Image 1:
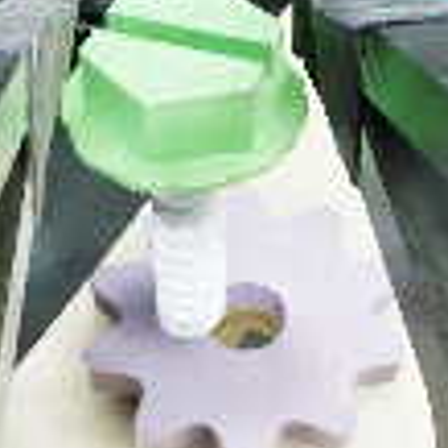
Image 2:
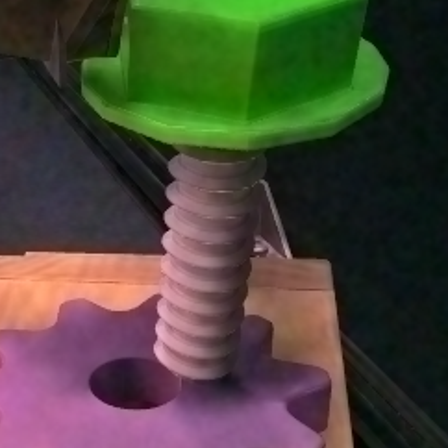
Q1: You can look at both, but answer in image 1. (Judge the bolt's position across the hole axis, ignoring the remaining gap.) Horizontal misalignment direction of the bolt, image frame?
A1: left
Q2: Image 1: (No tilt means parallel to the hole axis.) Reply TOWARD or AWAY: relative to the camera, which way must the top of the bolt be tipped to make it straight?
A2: TOWARD
